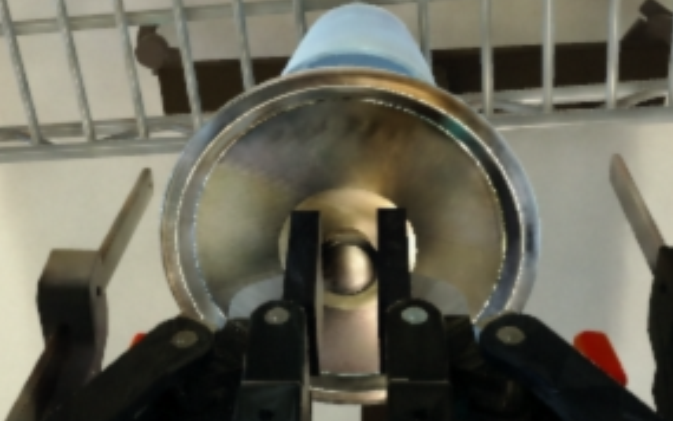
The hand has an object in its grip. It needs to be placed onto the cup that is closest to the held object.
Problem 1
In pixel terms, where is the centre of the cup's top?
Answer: [353, 139]

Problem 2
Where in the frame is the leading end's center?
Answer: [347, 242]

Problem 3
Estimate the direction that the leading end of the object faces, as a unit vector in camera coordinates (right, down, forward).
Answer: [0.06, -0.35, 0.93]

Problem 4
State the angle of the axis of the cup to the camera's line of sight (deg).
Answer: 24.6°

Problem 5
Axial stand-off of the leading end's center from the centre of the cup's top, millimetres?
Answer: 7.1 mm

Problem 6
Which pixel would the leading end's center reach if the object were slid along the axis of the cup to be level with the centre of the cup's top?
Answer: [348, 229]

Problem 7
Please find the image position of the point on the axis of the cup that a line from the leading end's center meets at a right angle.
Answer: [352, 151]

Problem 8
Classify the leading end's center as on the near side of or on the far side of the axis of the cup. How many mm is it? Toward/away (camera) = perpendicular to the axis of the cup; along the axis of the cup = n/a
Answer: Far side, 26.9 mm

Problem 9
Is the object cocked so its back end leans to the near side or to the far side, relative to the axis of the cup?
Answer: Near side

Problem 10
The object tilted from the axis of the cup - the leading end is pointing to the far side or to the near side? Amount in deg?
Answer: Far side, 4.2°
